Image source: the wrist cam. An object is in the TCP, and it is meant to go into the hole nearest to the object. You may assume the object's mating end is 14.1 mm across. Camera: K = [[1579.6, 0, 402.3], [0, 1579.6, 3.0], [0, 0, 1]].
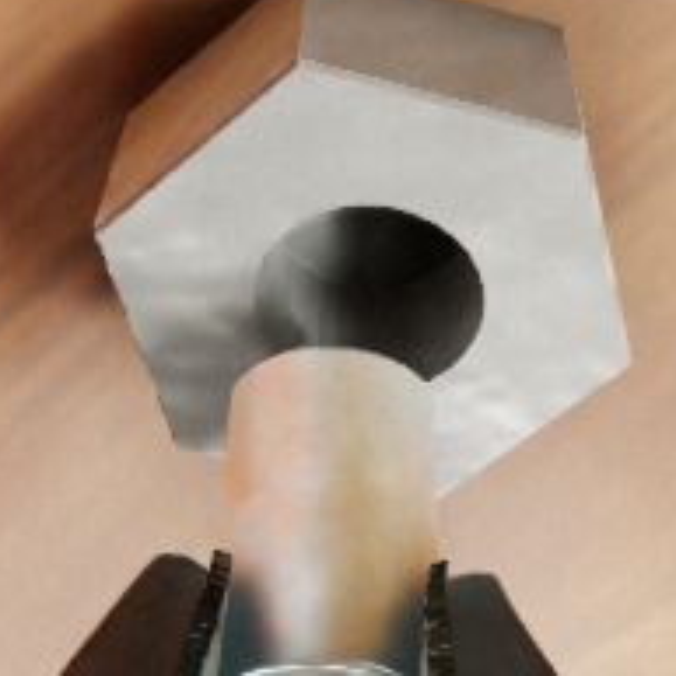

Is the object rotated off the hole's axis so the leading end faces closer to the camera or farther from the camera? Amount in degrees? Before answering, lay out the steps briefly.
If it were straight, the object would be seen about 41° from end-on
It's seen about 59° from end-on
Its rear end leans 59 - 41 = 18° farther from the camera, so its leading end points closer to the camera
So: Closer, 18°

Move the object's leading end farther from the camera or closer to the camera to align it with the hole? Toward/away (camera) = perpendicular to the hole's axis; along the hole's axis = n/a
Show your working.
Leading end at (333, 399), hole at (368, 302)
Gap along the axis ≈ 4.8 mm
Pushed straight in, it lands at (336, 353)
Its miss has a component of 52.0 px farther from the camera
Scale that way ≈ 11.47 px/mm
Offset = 52.0 / 11.47 = 4.5 mm
So: Closer
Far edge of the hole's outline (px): (363, 394)
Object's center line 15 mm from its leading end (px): (322, 614)
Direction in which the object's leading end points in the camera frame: [0.01, -0.70, 0.71]
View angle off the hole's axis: 37°
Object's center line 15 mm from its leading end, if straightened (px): (323, 568)
